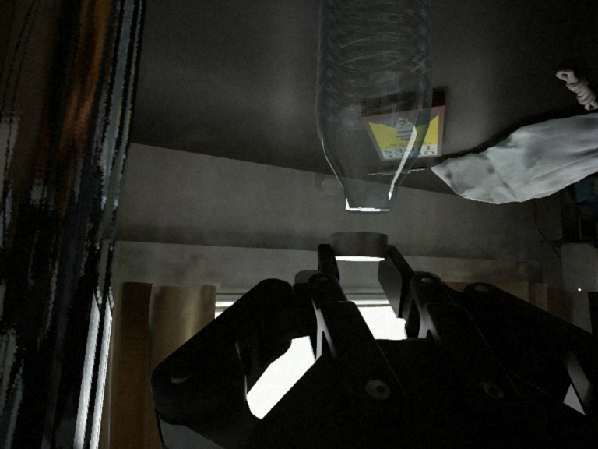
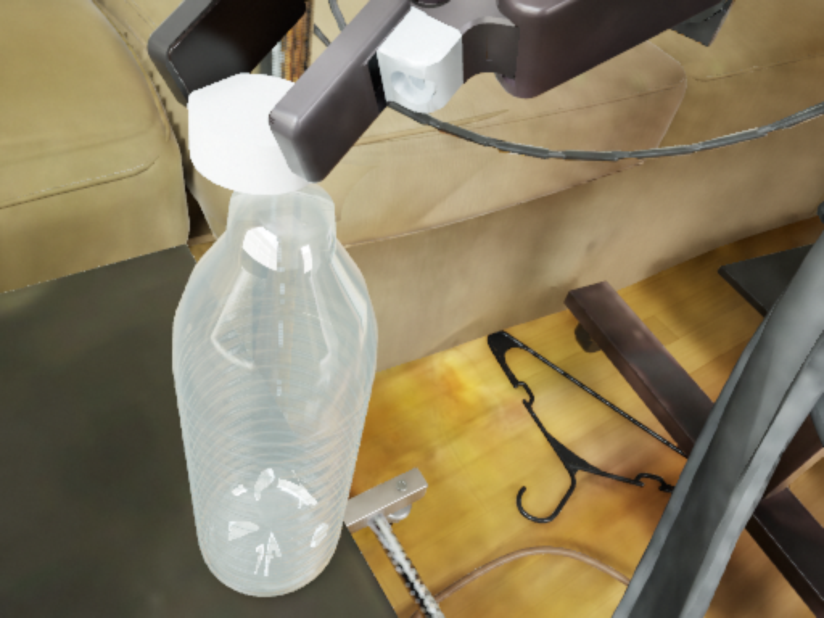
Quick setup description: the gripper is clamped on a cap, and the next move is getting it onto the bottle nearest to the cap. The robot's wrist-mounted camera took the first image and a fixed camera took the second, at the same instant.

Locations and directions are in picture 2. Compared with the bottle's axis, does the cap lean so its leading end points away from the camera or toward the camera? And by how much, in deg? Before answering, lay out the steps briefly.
If it were straight, the cap would be seen about 54° from end-on
It's seen about 56° from end-on
Its rear end leans 56 - 54 = 2° away from the camera, so its leading end points toward the camera
Answer: toward, 2°

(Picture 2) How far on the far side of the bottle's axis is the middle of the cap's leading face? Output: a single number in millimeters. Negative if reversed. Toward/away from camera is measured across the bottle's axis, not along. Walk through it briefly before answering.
Picture 2: leading end at (258,155), bottle at (283,205)
Picture 1: leading end at (358,235), bottle at (370,210)
Let g be the gap along the axis, d the offset away from picture 2's camera, and s the offset to the right in picture 2
s ≈ -6.0 mm
In picture 2 it looks 10.9 mm out along the axis: 0.77 g + 0.64 d + 0.01 s = 10.9
In picture 1 it looks 13.1 mm out along the axis: 0.98 g - 0.15 d - 0.09 s = 13.1
Solving: g = 13.0 mm, d = 1.4 mm
Answer: 1.4

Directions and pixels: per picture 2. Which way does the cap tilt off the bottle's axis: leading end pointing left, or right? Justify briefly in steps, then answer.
Leading end at (258,155)
10 mm back along its center line: (259,116)
If it were straight, that would be at (258,117)
The difference has a component of 1.4 px right
At about 4.73 px/mm, that's 1.4 / 4.73 = 0.3 mm
Its rear end leans asin(0.3 / 10) = 2° that way, so its leading end points left
Answer: left
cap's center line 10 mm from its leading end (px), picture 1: (358,255)
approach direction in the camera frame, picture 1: [0.04, -0.99, 0.13]
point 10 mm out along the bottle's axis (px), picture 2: (284,171)
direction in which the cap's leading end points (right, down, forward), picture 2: [-0.20, 0.69, 0.69]
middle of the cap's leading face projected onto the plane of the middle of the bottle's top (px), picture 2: (257,199)
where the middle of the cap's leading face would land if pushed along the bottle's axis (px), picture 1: (358,211)
